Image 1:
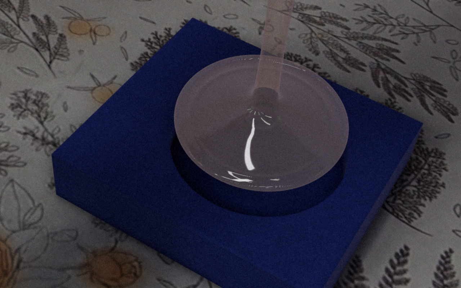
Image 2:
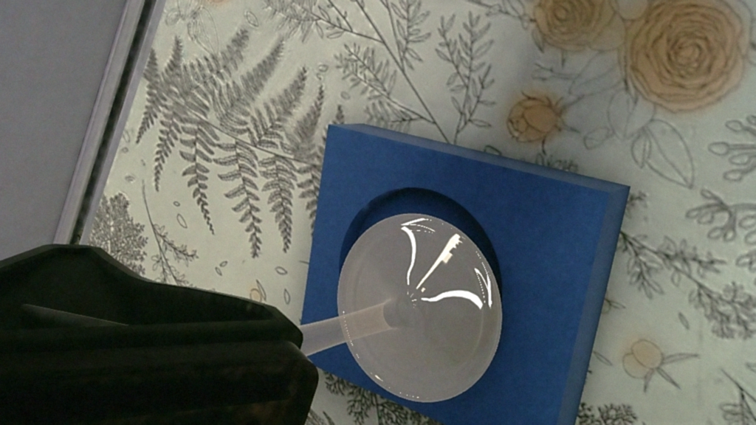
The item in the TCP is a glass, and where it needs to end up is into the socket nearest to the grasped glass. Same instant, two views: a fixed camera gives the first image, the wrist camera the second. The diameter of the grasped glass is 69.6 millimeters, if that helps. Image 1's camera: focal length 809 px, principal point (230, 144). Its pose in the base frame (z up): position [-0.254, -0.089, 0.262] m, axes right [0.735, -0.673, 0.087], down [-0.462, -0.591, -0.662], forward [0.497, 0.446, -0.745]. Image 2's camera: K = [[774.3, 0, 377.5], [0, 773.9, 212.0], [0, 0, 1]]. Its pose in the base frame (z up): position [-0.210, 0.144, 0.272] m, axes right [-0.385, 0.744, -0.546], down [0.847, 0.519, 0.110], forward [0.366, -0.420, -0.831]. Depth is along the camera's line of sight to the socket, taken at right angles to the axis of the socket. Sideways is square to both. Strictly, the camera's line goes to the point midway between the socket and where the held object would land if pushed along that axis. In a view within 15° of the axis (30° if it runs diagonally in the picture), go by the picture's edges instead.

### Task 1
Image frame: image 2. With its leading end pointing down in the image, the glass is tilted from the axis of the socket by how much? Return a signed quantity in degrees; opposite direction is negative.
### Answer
+3

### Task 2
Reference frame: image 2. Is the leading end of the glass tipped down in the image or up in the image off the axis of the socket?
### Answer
Down

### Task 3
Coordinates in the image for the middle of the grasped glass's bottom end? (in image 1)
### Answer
(261, 121)

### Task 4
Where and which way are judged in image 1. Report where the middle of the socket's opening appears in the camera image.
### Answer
(259, 144)

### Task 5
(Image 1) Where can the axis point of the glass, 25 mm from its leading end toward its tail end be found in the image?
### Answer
(268, 78)

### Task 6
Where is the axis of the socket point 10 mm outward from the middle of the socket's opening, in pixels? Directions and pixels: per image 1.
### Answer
(262, 127)

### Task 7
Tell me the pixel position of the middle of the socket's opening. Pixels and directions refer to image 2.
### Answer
(415, 281)

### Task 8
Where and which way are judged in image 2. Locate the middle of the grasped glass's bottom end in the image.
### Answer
(416, 307)

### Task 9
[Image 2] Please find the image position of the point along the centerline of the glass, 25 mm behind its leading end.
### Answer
(379, 318)

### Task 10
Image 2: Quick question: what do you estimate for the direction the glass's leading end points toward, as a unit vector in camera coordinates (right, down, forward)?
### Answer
[0.55, -0.05, 0.83]

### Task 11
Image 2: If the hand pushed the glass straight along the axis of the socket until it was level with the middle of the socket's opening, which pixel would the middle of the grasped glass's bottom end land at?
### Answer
(421, 305)

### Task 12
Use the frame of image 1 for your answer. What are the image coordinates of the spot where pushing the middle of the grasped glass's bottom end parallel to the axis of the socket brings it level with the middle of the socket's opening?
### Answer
(260, 127)

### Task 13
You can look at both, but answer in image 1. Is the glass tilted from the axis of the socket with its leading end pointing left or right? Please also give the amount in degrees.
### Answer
0°

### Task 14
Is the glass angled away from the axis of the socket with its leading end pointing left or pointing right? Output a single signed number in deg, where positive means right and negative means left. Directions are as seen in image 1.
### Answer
0
